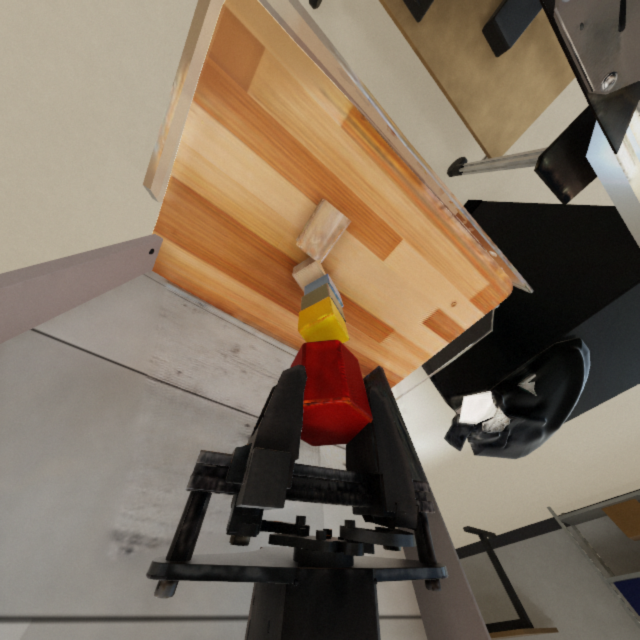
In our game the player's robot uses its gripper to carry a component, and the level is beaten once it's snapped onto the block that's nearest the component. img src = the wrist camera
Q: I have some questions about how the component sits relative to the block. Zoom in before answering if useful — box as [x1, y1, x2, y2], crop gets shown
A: [220, 290, 410, 480]
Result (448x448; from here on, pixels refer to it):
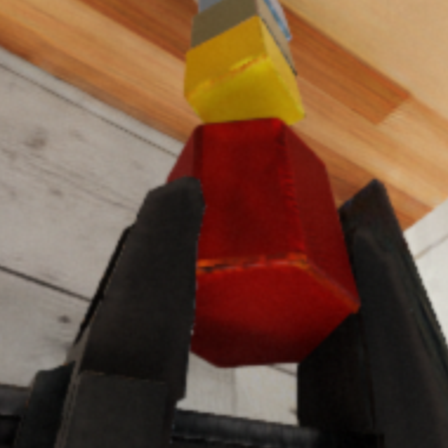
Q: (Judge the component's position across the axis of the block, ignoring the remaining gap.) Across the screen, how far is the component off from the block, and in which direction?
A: 2.0 mm to the left
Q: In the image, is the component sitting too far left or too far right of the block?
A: Left
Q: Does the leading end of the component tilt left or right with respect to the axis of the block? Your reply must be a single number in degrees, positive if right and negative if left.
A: 2
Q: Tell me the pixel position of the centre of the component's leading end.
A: (245, 172)
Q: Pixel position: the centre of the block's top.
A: (245, 108)
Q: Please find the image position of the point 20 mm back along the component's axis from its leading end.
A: (249, 234)
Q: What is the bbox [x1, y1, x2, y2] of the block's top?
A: [181, 53, 307, 156]
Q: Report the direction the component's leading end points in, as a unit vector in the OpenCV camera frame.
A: [-0.03, -0.56, 0.83]
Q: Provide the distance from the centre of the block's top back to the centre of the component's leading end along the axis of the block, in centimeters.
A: 2.62
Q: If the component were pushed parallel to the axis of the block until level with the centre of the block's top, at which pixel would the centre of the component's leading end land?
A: (240, 114)
